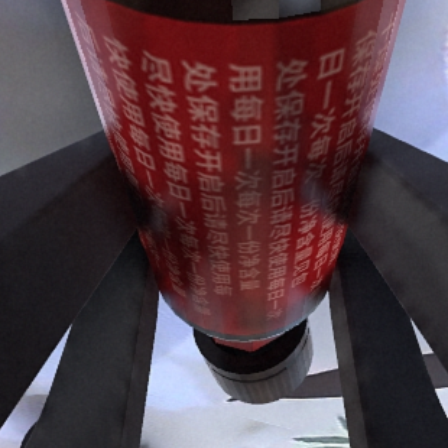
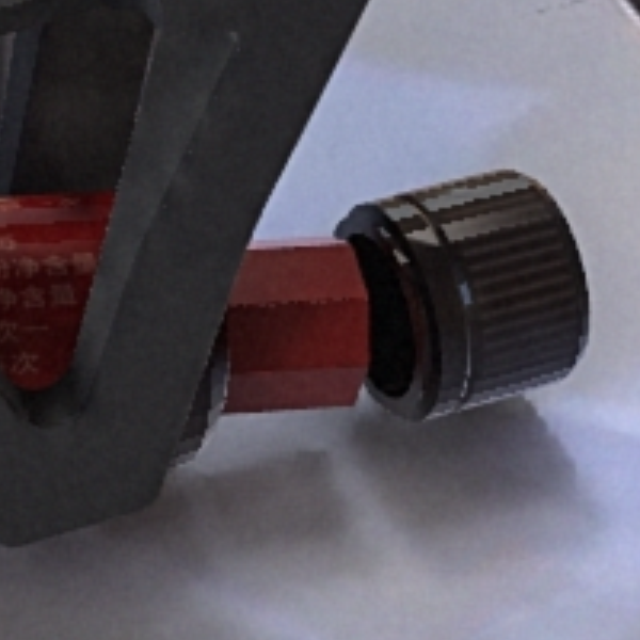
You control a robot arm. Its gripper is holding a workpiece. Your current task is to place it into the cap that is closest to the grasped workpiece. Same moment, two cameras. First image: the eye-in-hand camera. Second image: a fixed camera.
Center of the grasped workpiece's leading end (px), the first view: (246, 305)
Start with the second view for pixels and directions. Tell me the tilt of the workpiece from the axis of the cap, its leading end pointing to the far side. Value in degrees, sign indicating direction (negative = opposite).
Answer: -3
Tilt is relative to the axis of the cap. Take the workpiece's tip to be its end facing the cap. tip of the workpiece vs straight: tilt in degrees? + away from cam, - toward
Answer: -3°
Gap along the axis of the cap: 3.3 mm
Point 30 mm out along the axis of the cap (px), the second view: (63, 397)
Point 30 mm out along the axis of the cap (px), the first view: (211, 201)
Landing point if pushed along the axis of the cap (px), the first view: (249, 315)
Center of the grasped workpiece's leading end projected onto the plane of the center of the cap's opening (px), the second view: (375, 311)
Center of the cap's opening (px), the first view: (248, 313)
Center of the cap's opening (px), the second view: (376, 316)
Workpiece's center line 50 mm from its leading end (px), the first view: (241, 79)
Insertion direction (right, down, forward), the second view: [0.93, -0.23, 0.30]
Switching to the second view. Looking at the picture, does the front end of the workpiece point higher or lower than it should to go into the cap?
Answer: lower
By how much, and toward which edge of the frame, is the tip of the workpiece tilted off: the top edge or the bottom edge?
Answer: 10° toward the bottom edge
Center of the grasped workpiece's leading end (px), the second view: (342, 320)
